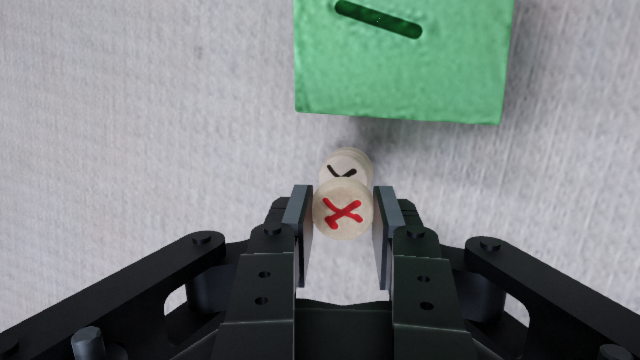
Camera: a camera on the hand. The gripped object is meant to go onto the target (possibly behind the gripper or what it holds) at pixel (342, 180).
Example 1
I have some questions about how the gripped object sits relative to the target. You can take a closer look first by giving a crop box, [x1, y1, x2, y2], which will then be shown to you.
[290, 110, 430, 250]
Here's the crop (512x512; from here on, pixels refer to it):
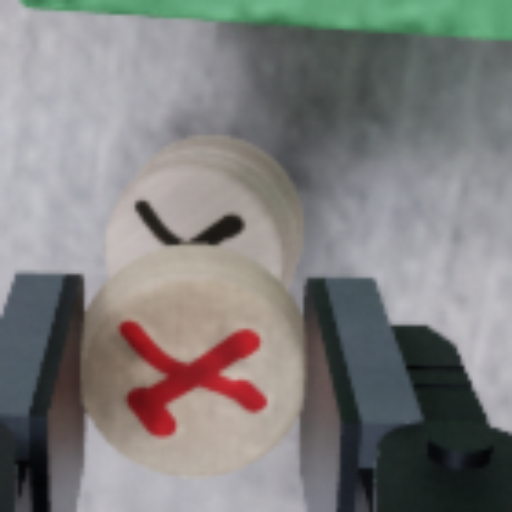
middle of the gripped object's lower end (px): (193, 340)
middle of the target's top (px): (190, 257)
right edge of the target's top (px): (282, 264)
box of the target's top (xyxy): [102, 164, 281, 347]
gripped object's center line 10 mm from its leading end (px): (192, 382)
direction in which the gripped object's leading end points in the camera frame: [0.06, -0.37, 0.93]
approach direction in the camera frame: [0.31, -0.22, 0.93]
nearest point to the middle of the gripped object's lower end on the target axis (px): (126, 310)
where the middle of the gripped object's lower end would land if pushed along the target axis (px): (249, 283)

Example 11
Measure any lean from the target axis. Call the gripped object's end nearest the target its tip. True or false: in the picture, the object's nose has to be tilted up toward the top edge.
False

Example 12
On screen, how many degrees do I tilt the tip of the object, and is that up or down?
9°, down

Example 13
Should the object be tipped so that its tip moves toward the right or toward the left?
Its tip should move toward the right.

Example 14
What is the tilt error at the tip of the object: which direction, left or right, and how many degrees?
Left, 15°

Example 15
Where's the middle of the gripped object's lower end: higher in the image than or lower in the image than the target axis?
lower
